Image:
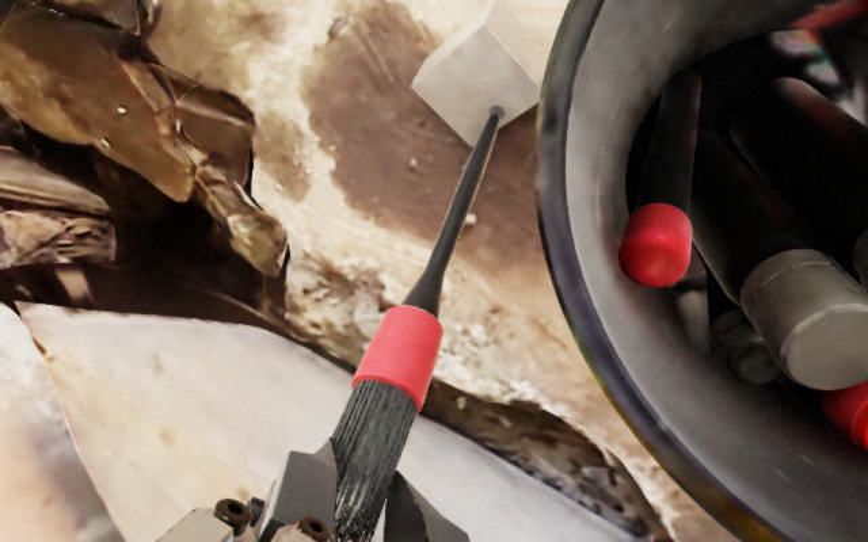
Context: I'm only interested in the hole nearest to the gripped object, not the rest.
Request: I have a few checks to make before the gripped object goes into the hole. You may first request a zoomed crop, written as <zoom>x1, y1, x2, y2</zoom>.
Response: <zoom>400, 60, 540, 200</zoom>
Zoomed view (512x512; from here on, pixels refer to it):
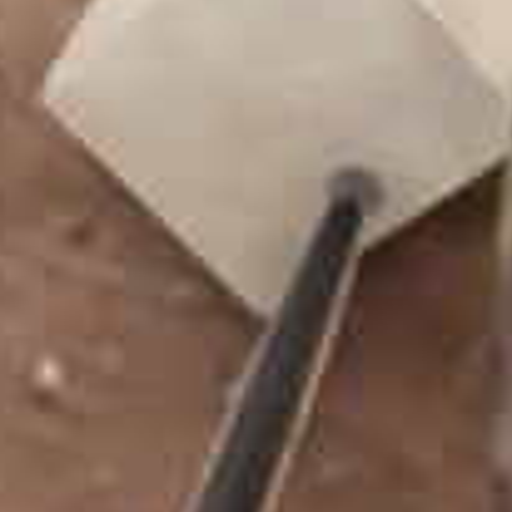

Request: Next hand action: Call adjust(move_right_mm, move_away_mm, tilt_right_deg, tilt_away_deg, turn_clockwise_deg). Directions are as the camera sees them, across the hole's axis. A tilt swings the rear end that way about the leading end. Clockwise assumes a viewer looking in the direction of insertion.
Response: adjust(0.0, -1.7, 0, 2, 0)

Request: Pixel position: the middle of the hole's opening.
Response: [354, 193]

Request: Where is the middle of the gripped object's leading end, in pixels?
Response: [349, 205]

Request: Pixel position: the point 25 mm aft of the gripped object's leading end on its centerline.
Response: [303, 321]

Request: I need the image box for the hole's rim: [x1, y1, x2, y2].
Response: [323, 166, 384, 219]

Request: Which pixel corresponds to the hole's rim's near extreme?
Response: [363, 168]

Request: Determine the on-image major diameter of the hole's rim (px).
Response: 62

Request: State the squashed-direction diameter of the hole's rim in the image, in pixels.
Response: 52

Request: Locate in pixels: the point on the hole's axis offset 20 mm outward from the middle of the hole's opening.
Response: [316, 290]

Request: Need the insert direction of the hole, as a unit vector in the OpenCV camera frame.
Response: [0.29, -0.74, 0.60]

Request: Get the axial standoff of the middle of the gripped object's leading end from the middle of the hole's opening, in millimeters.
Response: 0

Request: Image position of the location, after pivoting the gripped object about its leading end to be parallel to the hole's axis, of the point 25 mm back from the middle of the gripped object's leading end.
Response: [301, 327]

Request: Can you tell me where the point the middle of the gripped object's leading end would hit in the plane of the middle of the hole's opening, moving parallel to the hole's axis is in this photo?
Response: [349, 204]
